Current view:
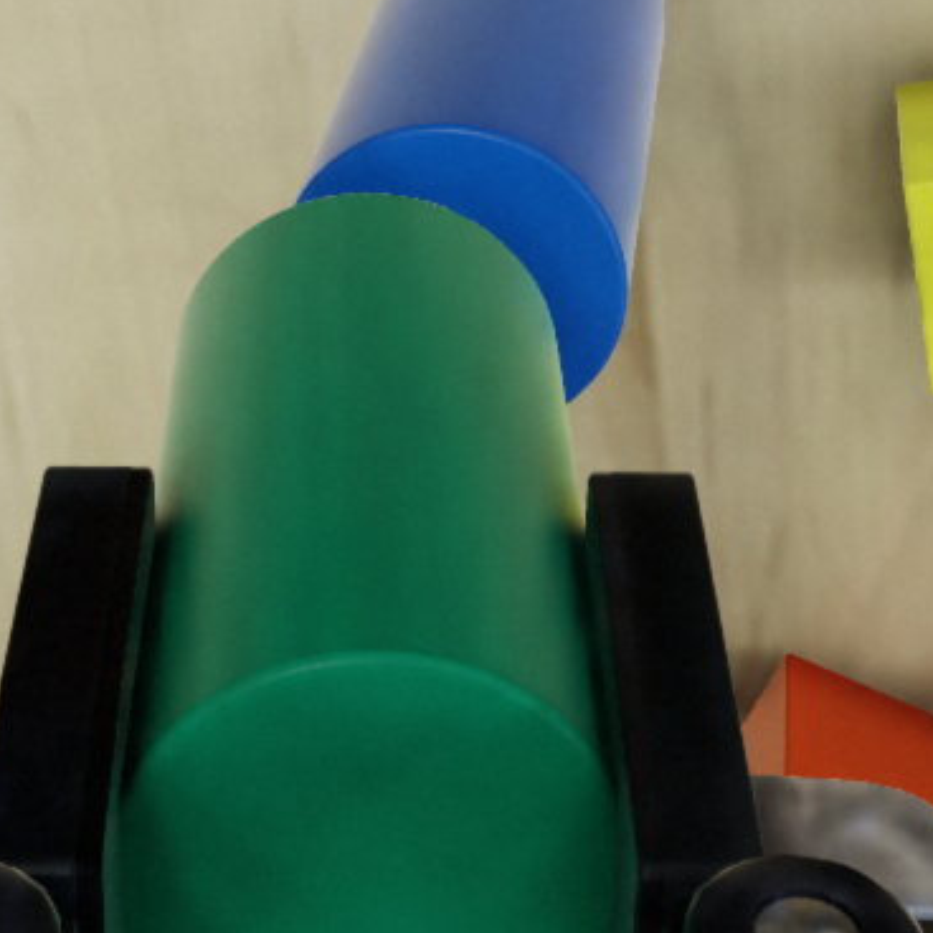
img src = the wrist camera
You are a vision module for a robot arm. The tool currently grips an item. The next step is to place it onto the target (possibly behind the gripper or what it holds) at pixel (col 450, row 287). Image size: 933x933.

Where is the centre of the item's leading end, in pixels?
[366, 363]
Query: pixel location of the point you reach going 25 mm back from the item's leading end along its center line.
[367, 539]
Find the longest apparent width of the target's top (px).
353
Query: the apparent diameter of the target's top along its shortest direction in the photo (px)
306
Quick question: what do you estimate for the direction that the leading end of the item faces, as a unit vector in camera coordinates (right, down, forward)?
[-0.04, -0.40, 0.92]
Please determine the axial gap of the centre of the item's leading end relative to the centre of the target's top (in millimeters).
17
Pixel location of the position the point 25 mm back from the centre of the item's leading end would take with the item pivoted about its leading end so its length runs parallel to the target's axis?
[309, 545]
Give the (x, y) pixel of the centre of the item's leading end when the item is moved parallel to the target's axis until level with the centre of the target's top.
[398, 261]
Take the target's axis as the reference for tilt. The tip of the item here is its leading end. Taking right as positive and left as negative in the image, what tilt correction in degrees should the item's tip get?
8°
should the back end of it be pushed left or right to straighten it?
left
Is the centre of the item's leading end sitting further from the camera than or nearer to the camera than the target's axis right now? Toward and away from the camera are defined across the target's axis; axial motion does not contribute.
Nearer
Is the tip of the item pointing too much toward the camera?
No
